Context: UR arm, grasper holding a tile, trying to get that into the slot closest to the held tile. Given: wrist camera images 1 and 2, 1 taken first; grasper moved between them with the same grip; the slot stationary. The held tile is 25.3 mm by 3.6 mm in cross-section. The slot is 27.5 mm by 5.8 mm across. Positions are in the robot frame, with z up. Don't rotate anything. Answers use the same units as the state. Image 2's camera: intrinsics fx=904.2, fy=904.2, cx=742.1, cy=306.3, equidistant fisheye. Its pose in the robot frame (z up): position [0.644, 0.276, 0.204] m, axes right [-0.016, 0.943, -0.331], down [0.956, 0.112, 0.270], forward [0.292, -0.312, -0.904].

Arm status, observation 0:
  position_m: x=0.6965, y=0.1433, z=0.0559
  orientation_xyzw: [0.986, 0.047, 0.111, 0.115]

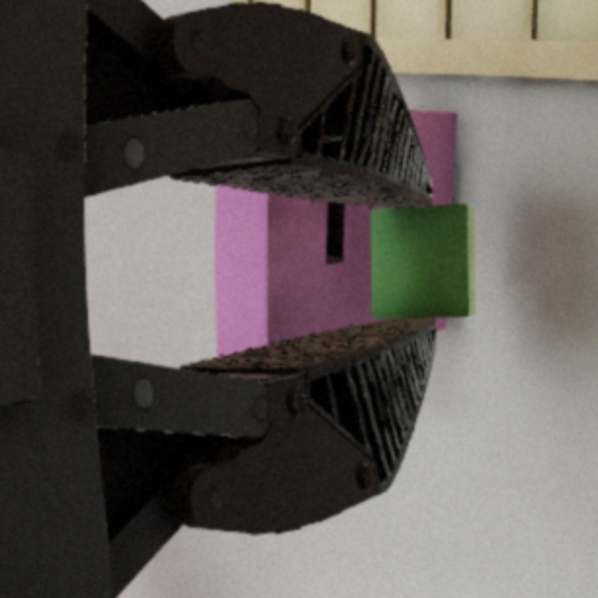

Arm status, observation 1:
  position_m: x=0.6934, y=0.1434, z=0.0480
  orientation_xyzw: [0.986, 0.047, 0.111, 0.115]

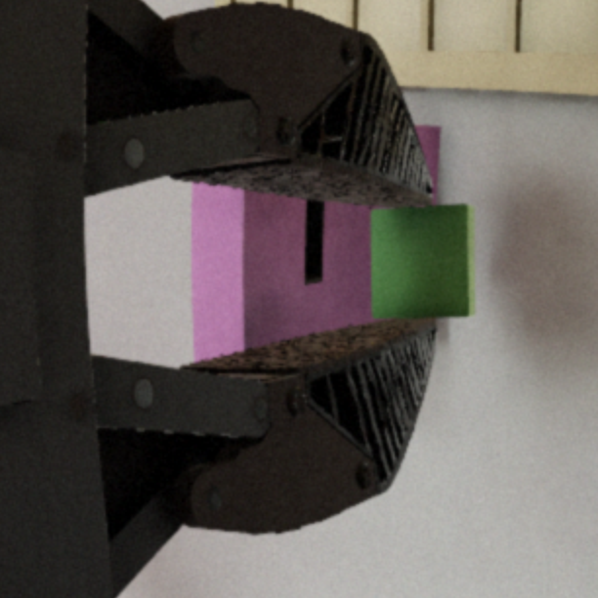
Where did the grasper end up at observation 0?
x=0.6965, y=0.1433, z=0.0559

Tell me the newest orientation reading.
[0.986, 0.047, 0.111, 0.115]
